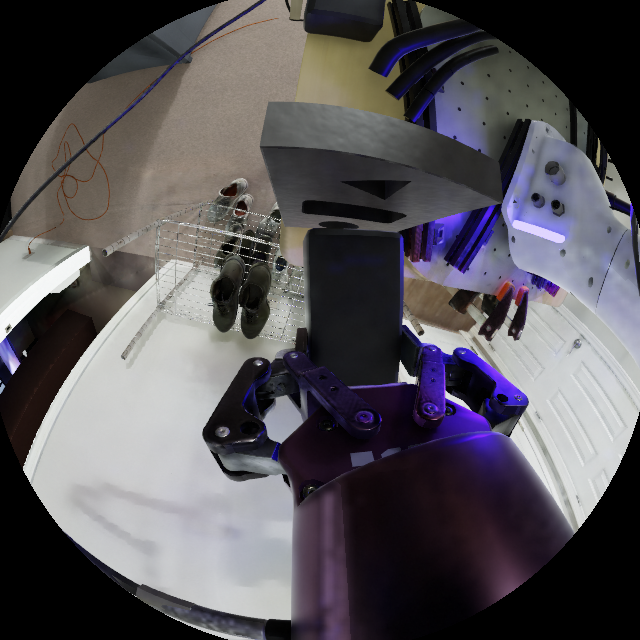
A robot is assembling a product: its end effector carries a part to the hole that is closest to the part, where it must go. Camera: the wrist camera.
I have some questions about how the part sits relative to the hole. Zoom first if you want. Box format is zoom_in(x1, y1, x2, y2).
zoom_in(180, 150, 500, 470)
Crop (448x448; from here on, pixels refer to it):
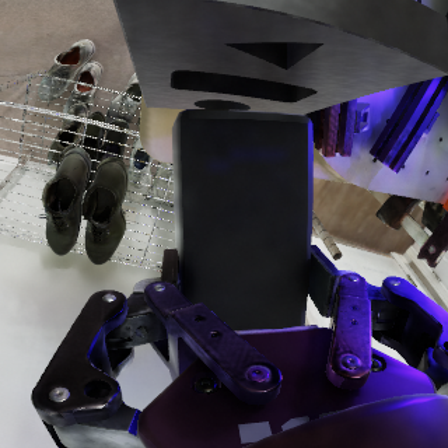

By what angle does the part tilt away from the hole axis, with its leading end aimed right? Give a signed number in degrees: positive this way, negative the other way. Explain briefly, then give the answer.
Leading end at x=240, y=114
50 mm back along its center line: x=242, y=216
If it were straight, that would be at x=232, y=215
The difference has a component of 9.6 px right
At about 2.02 px/mm, that's 9.6 / 2.02 = 4.8 mm
Its rear end leans asin(4.8 / 50) = 6° that way, so its leading end points left
So: -6

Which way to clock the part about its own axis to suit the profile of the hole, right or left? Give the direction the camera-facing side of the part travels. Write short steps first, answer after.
Across its leading end, its midline runs from x=176, y=114 to x=297, y=118
Matched to the hole, that would run from x=176, y=114 to x=299, y=117
So it's rolled about 3° right
So: left

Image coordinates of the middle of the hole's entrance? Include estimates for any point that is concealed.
x=241, y=87

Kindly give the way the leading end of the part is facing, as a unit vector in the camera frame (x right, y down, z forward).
[-0.02, -0.98, -0.20]

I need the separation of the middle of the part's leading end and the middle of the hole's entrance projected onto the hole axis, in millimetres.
13.4 mm
